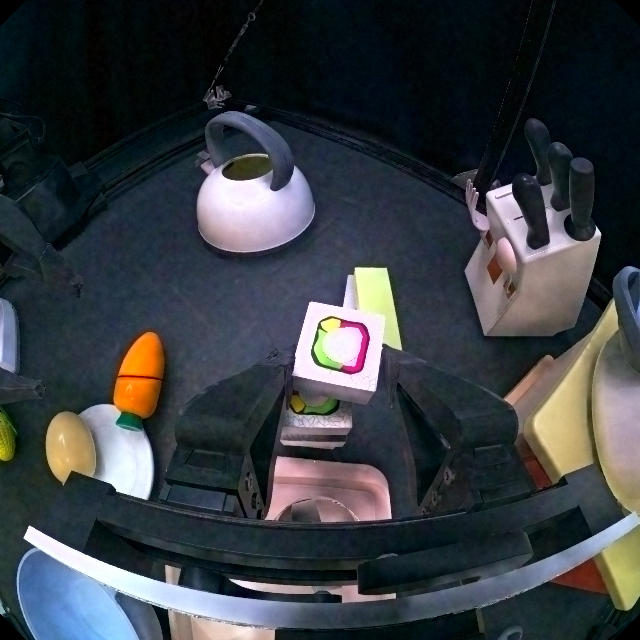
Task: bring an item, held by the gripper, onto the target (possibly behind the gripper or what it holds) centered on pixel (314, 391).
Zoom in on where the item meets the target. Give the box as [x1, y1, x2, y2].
[240, 270, 450, 480]
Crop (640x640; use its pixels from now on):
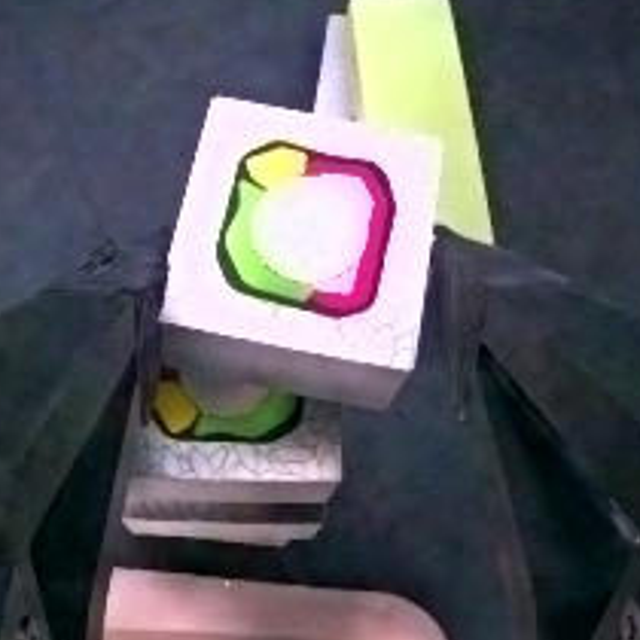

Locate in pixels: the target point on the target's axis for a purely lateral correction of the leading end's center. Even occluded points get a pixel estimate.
[227, 364]

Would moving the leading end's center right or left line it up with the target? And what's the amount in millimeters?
10 mm left

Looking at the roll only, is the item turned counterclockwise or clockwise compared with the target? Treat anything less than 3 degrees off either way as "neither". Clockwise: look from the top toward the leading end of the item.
clockwise

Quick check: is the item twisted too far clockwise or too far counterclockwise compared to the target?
clockwise

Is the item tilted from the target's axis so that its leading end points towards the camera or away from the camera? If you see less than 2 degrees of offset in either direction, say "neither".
neither

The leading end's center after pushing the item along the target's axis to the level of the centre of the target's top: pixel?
[294, 292]

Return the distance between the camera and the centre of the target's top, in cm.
15.1 cm

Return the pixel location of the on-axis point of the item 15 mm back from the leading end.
[302, 248]

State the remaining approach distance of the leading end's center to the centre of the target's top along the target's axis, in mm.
4 mm

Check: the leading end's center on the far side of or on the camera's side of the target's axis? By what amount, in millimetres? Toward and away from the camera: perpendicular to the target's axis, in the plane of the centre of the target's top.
15 mm to the far side

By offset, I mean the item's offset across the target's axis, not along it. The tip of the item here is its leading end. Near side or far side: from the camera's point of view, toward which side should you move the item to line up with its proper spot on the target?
Near side

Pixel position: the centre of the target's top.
[227, 371]

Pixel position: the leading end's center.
[295, 284]

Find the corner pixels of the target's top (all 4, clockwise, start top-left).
[119, 265], [339, 270], [344, 482], [104, 476]
